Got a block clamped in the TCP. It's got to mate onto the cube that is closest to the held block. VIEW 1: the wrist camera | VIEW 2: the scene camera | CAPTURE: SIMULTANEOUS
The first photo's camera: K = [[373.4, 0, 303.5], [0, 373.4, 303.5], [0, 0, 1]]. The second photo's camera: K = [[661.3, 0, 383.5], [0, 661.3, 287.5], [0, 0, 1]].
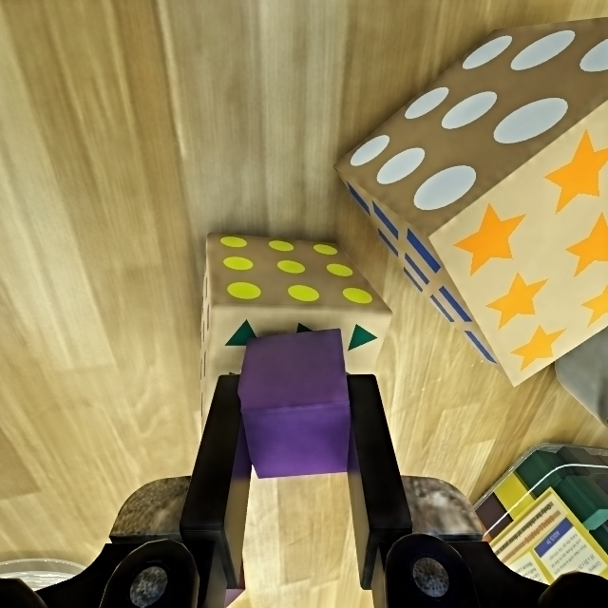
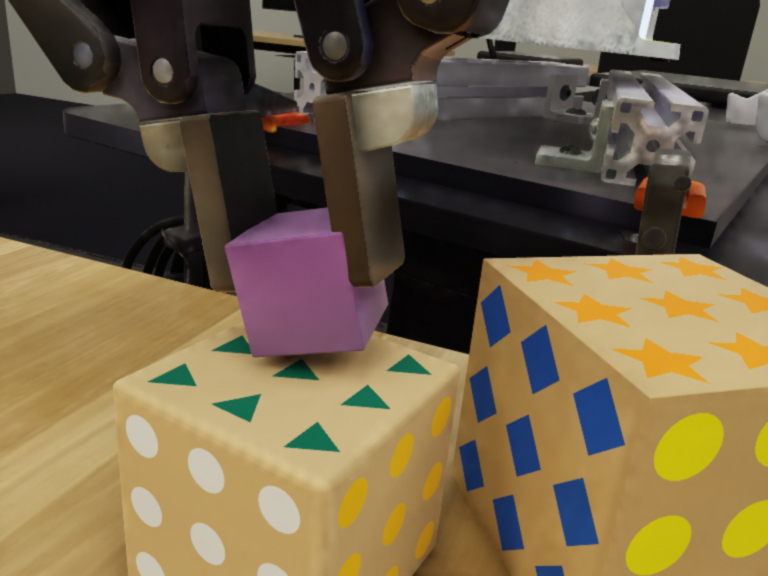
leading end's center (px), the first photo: [300, 367]
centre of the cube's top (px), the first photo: [294, 382]
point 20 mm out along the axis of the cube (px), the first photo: [310, 434]
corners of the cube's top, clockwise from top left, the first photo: [212, 308], [396, 313], [351, 434], [201, 446]
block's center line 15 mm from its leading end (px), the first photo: [299, 409]
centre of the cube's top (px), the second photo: [297, 371]
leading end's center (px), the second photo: [324, 330]
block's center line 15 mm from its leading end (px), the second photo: [311, 267]
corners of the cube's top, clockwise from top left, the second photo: [109, 379], [281, 300], [462, 364], [324, 486]
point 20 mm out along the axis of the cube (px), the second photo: [301, 285]
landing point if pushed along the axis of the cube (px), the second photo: [323, 350]
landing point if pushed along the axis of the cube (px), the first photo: [296, 355]
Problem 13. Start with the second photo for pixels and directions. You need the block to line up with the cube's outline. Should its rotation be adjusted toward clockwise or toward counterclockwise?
It should be adjusted toward clockwise.
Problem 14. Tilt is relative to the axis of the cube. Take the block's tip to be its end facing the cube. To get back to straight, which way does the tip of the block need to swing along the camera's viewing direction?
Away from the camera
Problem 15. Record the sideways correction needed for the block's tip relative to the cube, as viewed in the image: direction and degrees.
Left, 14°
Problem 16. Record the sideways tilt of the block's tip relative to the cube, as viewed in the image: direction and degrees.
Right, 14°
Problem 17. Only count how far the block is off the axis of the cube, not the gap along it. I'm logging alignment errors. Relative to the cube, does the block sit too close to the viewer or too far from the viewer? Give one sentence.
It sits too far from the viewer.
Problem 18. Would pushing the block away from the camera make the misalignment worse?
Yes
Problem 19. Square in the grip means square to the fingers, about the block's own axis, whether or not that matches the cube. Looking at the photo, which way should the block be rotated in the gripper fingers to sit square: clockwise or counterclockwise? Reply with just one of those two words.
clockwise
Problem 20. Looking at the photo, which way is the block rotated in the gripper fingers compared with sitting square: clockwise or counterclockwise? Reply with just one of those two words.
counterclockwise
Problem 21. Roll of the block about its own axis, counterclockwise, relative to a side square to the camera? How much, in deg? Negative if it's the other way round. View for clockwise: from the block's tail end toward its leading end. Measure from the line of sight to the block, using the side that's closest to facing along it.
-21
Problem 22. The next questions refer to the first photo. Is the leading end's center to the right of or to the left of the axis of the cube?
right
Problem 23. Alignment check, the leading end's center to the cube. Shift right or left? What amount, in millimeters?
3.2 mm left
